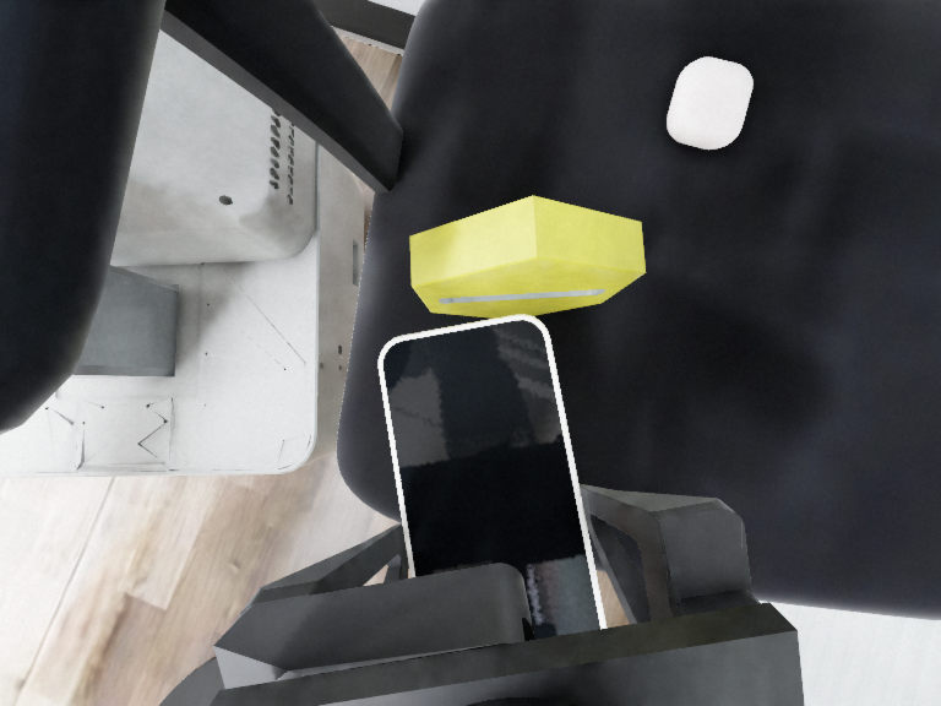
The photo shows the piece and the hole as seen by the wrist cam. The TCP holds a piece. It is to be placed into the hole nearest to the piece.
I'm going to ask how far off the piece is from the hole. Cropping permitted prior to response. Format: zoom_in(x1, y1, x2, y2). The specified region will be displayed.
zoom_in(170, 180, 670, 680)
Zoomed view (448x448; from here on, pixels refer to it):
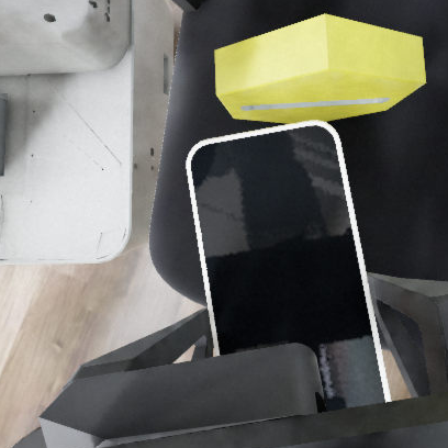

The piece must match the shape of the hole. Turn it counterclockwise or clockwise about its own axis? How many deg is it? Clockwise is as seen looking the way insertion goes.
1° clockwise

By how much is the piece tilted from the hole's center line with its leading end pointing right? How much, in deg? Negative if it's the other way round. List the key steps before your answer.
Leading end at (258, 130)
50 mm back along its center line: (275, 227)
If it were straight, that would be at (263, 228)
The difference has a component of 12.4 px right
At about 1.98 px/mm, that's 12.4 / 1.98 = 6.3 mm
Its rear end leans asin(6.3 / 50) = 7° that way, so its leading end points left
So: -7

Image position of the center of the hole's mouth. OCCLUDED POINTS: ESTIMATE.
(314, 104)

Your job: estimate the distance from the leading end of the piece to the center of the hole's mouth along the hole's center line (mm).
18.3

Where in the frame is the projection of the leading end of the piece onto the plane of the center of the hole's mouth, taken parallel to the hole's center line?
(257, 95)

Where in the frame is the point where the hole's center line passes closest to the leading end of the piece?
(316, 134)
